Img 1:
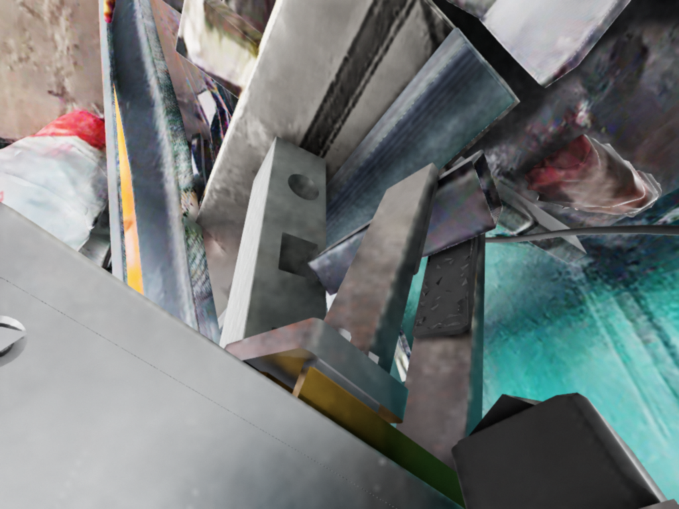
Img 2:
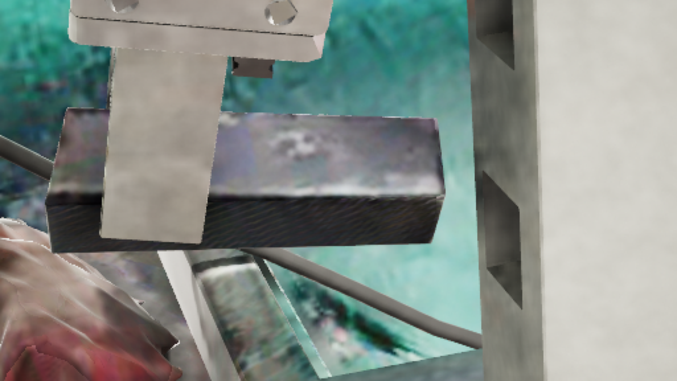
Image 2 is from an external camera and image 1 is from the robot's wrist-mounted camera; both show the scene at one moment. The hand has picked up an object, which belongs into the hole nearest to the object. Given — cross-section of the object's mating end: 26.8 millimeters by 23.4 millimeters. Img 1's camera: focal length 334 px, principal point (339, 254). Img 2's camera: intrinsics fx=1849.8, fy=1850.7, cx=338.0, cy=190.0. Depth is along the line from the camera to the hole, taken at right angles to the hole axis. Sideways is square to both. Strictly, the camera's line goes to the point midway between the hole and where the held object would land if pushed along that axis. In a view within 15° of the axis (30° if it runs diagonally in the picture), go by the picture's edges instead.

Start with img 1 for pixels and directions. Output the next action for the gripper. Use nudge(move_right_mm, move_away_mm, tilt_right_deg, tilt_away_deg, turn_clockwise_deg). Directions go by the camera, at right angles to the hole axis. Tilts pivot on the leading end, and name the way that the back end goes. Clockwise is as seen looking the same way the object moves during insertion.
nudge(-18.3, 2.6, -14, -1, -39)
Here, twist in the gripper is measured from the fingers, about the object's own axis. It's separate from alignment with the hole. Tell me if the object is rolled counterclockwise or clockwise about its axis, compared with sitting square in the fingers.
clockwise
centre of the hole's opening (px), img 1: (299, 256)
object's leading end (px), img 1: (330, 269)
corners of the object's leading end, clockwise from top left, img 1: (306, 263), (332, 244), (351, 274), (328, 297)
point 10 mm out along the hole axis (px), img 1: (307, 246)
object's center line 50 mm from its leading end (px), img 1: (402, 231)
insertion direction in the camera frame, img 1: [-0.52, 0.55, 0.66]
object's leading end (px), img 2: (436, 181)
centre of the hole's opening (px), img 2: (502, 239)
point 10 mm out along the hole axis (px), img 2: (463, 247)
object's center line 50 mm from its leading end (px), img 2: (232, 181)
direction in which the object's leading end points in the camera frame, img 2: [1.00, 0.00, 0.09]
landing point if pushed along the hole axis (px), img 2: (479, 173)
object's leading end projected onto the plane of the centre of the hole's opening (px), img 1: (321, 279)
